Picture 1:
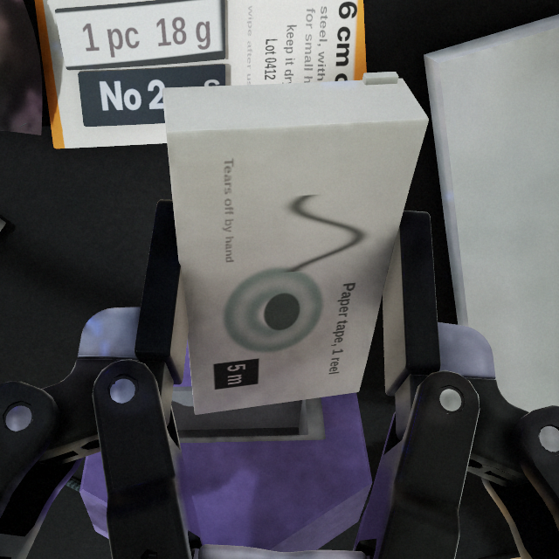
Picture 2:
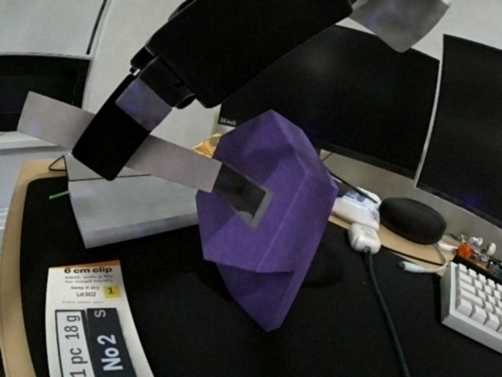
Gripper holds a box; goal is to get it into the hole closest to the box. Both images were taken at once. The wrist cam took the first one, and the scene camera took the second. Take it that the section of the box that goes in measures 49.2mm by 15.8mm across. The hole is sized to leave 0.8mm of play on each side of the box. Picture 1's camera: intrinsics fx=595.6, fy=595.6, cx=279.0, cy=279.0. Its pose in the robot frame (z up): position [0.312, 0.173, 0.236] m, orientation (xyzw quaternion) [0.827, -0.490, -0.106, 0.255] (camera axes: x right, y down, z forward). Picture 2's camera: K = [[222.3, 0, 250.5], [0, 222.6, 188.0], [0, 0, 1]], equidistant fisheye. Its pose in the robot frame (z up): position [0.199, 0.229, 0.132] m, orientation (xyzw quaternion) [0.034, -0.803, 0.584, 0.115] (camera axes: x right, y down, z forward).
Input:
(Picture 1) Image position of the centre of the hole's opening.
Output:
(228, 412)

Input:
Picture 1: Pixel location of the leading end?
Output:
(274, 381)

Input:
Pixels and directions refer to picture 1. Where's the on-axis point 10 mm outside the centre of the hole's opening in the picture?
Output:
(228, 395)

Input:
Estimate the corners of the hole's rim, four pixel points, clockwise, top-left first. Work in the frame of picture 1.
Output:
(151, 391), (304, 388), (309, 434), (146, 438)

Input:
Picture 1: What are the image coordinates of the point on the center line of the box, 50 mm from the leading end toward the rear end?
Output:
(283, 263)

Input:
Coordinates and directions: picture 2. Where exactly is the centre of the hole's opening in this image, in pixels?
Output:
(234, 188)

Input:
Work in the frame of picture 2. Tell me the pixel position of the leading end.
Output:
(198, 169)

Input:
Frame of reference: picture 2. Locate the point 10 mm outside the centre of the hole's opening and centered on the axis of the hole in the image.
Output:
(219, 184)

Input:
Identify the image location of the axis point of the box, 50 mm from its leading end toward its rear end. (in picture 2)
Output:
(114, 139)

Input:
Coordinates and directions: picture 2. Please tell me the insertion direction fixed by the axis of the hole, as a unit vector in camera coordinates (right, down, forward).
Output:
[0.75, 0.24, 0.62]

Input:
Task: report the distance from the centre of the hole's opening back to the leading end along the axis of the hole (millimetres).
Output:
19.2 mm

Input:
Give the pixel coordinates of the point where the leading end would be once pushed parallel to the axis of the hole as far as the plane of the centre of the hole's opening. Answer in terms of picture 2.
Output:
(225, 178)

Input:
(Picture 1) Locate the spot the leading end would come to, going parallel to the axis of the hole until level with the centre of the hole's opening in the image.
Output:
(271, 416)

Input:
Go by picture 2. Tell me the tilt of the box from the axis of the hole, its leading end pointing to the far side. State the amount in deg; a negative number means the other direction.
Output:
1

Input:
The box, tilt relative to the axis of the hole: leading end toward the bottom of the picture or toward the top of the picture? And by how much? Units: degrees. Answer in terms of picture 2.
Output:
Down, 1 degree

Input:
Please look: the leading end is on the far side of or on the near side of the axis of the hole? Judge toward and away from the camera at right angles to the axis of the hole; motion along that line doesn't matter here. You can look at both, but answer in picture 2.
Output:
Far side

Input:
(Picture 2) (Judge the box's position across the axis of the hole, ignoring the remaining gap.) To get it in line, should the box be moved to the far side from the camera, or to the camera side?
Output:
To the camera side, 13.1 mm.

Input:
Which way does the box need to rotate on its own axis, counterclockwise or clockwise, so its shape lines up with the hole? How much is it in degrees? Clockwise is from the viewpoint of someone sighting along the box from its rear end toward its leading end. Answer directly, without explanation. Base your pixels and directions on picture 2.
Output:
Clockwise, 8 degrees

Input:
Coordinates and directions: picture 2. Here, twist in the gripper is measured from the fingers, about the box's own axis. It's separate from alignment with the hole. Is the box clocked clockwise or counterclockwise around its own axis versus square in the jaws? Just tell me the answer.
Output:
Counterclockwise
